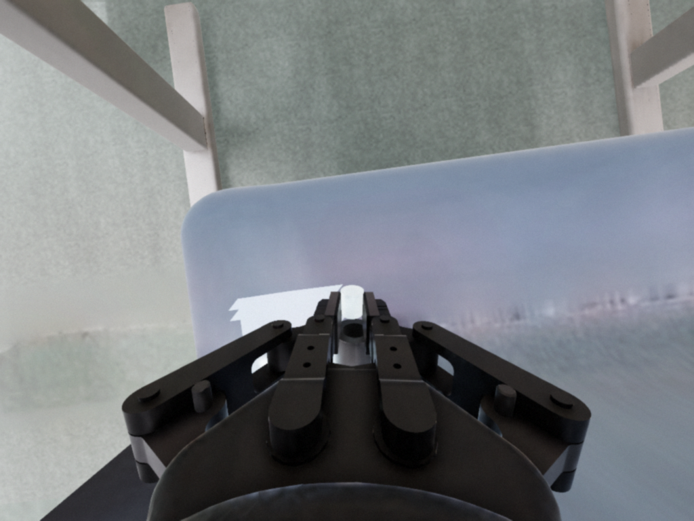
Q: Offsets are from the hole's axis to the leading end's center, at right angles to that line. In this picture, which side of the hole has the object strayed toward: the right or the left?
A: It has strayed toward the left.

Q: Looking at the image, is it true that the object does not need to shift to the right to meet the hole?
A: No

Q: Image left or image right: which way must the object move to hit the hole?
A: Image right

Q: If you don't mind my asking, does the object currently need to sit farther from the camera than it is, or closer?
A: closer

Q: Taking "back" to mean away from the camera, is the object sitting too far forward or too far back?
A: too far back

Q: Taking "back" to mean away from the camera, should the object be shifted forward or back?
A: forward
